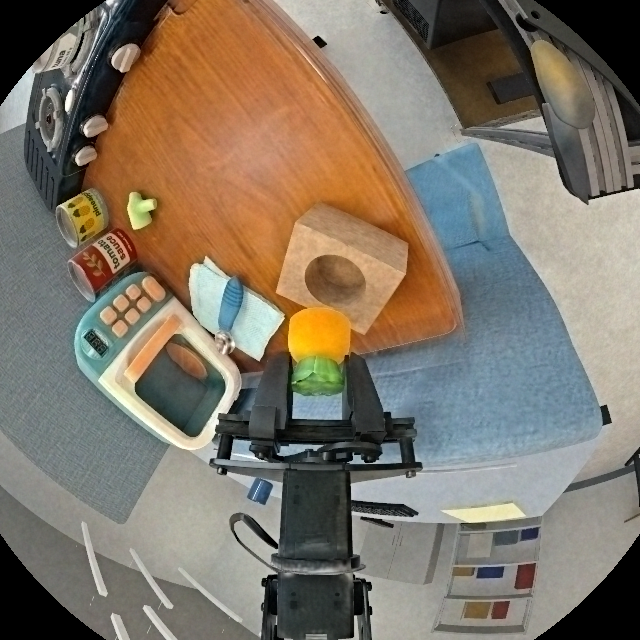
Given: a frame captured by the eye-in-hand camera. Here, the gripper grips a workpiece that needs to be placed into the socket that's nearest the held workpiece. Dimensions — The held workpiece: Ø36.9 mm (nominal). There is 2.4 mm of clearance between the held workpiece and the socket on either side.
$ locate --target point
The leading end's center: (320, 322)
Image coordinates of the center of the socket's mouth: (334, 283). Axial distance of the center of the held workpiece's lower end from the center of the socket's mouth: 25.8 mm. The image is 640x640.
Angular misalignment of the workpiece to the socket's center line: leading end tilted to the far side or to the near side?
Near side
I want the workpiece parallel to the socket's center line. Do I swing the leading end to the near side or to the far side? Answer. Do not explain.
Far side
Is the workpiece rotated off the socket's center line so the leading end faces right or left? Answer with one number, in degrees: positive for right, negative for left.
-19.4
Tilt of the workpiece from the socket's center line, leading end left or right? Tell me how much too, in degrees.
Left, 19.4 degrees
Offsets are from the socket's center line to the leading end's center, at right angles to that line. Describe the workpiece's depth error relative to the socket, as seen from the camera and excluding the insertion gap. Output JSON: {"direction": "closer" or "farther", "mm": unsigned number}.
{"direction": "farther", "mm": 12}
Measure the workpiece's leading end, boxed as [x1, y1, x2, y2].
[290, 306, 350, 335]
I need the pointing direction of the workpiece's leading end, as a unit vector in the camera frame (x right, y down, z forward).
[0.05, -0.87, 0.50]
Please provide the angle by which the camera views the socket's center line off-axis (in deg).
37.0 degrees
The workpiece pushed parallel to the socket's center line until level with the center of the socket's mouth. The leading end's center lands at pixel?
(331, 298)
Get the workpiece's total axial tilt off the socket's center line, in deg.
22.9 degrees
